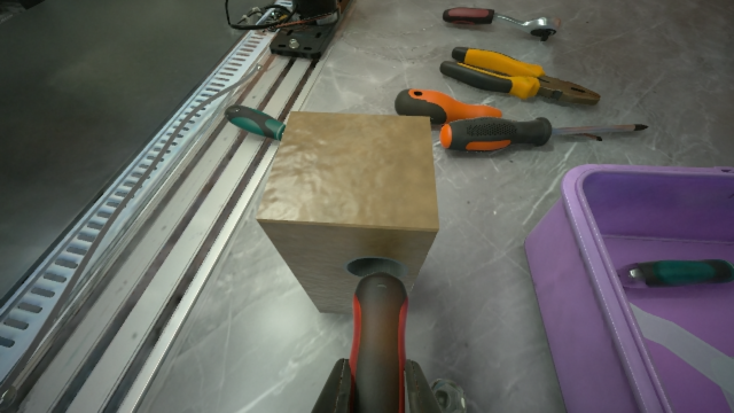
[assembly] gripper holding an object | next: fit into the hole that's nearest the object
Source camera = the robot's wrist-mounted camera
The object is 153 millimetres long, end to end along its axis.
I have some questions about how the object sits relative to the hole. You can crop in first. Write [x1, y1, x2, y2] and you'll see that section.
[270, 140, 520, 390]
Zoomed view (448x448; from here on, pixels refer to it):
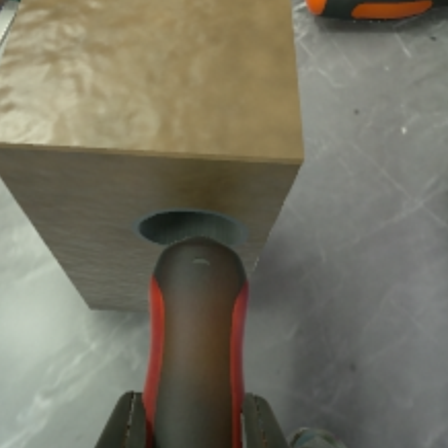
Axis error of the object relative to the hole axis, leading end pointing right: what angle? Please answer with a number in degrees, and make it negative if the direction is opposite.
0
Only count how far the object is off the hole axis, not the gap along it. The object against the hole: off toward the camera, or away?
toward the camera
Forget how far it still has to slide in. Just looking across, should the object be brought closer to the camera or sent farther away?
farther away
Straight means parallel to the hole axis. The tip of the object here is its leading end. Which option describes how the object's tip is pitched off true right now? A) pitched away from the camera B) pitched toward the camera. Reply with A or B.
B
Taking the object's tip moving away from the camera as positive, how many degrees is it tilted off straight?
-6°
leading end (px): [201, 240]
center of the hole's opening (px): [190, 232]
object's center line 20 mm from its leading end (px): [196, 344]
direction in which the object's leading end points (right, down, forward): [0.07, -0.89, 0.44]
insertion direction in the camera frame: [0.06, -0.84, 0.54]
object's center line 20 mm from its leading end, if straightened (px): [197, 343]
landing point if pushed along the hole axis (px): [201, 228]
